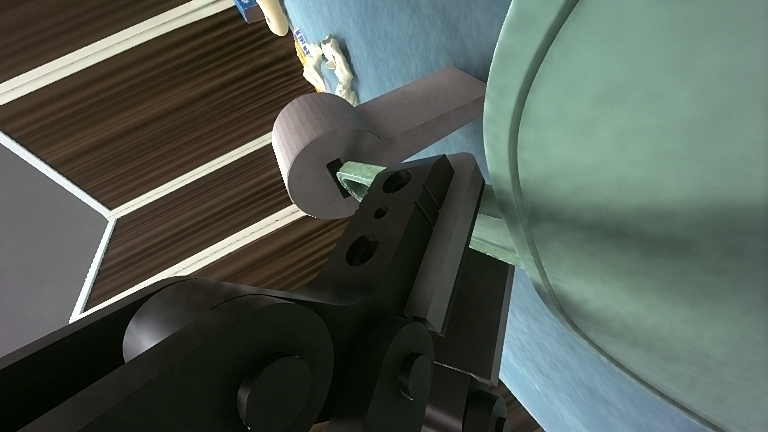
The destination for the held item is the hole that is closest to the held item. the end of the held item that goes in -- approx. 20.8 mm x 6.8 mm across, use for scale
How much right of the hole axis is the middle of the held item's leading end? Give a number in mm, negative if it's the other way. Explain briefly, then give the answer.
Leading end at [347, 180], hole at [343, 179]
Gap along the axis ≈ 3.7 mm
Pushed straight in, it lands at [345, 176]
Its miss has a component of 3.0 px right
Scale that way ≈ 2.26 px/mm
Offset = 3.0 / 2.26 = 1.3 mm
=> 1.3

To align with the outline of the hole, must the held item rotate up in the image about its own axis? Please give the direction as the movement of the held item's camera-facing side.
yes

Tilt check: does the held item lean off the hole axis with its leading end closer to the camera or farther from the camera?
farther

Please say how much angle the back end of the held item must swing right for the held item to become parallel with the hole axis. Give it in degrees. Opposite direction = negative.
-20
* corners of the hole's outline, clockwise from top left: [324, 164], [342, 155], [359, 191], [344, 199]
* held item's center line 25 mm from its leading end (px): [381, 191]
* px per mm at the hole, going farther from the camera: 1.8
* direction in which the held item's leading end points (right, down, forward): [-0.59, -0.24, 0.77]
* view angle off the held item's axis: 30°
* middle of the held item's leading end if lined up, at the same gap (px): [346, 183]
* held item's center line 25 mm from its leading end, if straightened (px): [370, 218]
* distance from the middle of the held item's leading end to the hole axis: 1.6 mm
